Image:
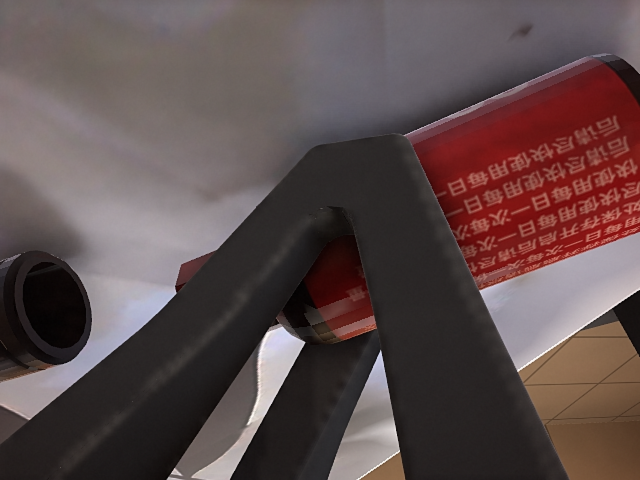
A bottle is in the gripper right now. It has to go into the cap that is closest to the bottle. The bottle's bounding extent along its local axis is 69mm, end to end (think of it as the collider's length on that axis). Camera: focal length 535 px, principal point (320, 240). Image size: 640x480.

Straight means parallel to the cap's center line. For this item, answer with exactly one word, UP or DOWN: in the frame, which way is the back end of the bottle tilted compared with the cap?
UP

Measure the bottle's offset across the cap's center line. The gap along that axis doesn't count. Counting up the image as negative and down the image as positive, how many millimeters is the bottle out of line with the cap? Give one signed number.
+7.5 mm

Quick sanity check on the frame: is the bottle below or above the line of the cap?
Below
